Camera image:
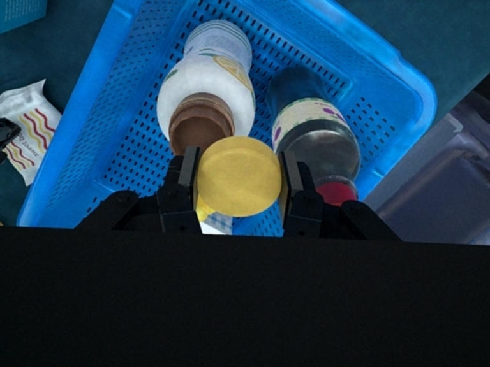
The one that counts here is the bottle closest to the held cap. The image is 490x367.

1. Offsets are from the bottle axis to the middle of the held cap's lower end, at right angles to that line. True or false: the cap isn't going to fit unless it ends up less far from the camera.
False

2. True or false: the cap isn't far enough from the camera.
True

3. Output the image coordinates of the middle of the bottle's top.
(199, 142)

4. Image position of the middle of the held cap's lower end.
(239, 169)

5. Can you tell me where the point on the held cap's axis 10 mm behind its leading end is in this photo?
(239, 181)

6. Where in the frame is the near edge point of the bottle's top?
(201, 113)

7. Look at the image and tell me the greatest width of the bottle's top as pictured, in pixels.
61 px

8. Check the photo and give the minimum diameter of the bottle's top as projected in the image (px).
54 px

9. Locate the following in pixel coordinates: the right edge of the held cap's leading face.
(279, 174)

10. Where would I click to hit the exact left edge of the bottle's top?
(168, 138)

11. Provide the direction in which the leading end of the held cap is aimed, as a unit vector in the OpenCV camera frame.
[0.00, -0.60, 0.80]

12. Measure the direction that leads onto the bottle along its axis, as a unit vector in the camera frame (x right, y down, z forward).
[0.00, -0.50, 0.86]

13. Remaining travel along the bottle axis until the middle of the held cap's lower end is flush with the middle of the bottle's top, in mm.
33.3 mm

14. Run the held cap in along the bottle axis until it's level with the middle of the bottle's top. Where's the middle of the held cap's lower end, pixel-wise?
(239, 141)
